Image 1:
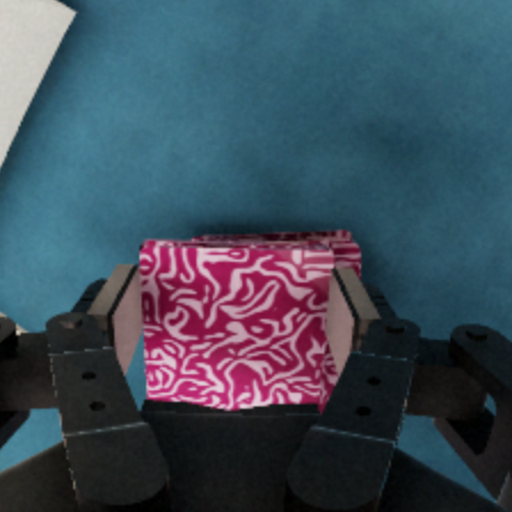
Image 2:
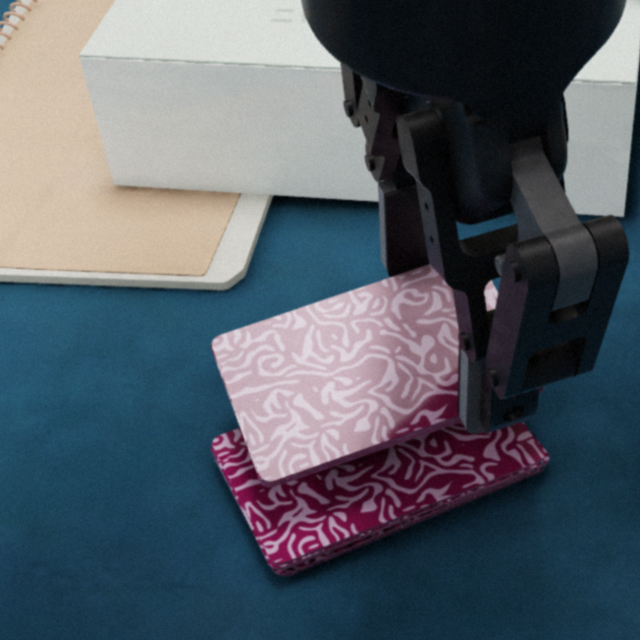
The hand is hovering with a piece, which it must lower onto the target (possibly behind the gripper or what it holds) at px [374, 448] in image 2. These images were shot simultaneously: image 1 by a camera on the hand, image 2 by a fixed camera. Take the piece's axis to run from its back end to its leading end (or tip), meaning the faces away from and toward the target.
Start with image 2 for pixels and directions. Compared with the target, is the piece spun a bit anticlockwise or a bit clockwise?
clockwise
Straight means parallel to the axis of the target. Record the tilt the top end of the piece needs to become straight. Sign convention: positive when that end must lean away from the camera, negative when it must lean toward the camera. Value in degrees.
10°
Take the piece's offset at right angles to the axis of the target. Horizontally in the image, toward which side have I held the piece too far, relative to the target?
The right.
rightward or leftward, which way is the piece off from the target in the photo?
rightward
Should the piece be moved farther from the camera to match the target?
No
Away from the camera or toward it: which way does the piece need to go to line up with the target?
toward
